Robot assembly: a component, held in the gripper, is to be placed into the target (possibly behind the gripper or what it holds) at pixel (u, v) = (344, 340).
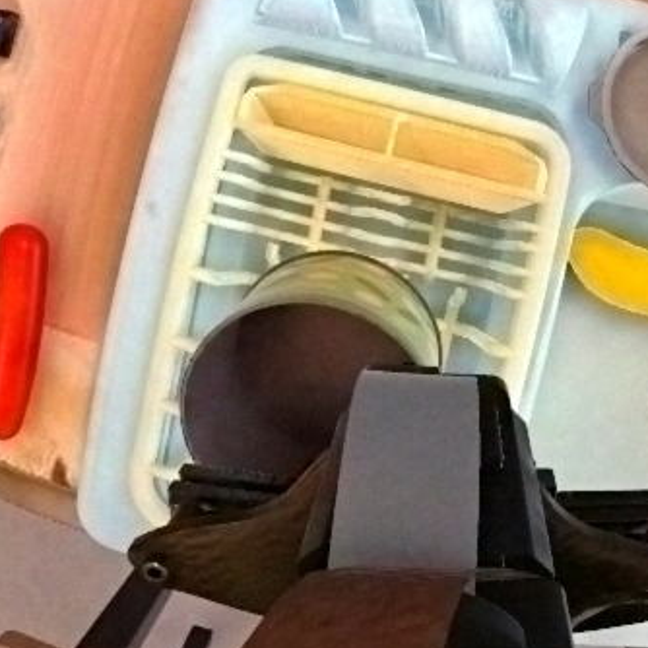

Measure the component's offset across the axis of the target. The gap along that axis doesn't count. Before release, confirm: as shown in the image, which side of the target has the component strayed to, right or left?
Left
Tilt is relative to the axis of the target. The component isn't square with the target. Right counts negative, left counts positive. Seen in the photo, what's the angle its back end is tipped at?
4°
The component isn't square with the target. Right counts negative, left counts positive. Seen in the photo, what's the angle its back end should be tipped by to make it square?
-4°
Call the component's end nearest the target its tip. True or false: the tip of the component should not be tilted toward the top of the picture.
True
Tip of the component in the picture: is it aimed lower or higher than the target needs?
higher
